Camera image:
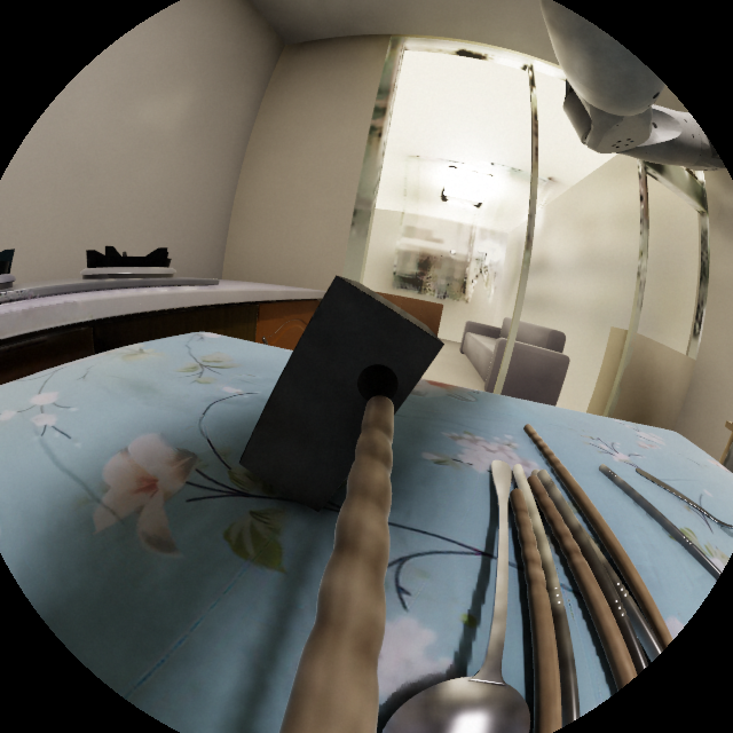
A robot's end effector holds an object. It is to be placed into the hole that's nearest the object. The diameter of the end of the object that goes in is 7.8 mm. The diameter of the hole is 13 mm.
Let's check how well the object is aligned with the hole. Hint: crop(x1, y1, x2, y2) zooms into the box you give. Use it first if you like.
crop(310, 340, 460, 490)
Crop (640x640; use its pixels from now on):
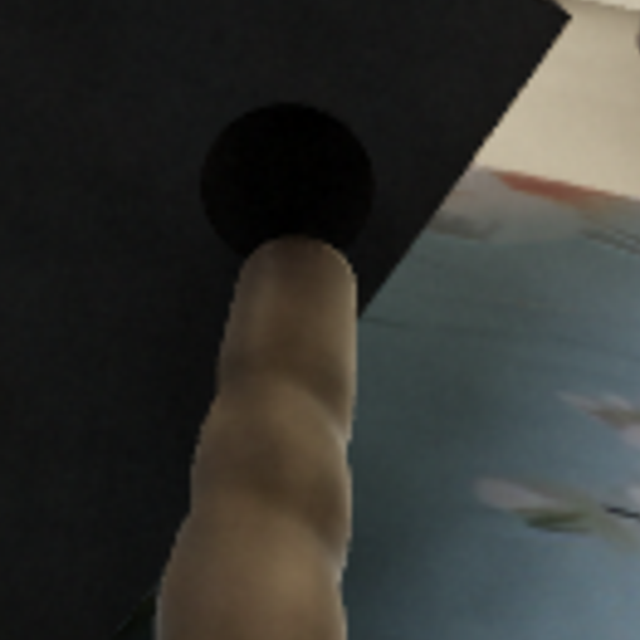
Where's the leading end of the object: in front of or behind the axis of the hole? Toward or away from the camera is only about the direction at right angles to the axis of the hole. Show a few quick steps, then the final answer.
Leading end at [297, 286], hole at [287, 188]
Gap along the axis ≈ 11.8 mm
Pushed straight in, it lands at [306, 225]
Its miss has a component of 33.0 px away from the viewer
Scale that way ≈ 12.63 px/mm
Offset = 33.0 / 12.63 = 2.6 mm
Answer: behind
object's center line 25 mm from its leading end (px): [269, 492]
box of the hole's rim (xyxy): [200, 103, 374, 269]
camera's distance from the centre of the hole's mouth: 9.0 cm
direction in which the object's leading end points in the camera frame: [0.10, -0.26, 0.96]
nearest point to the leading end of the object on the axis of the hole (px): [275, 244]
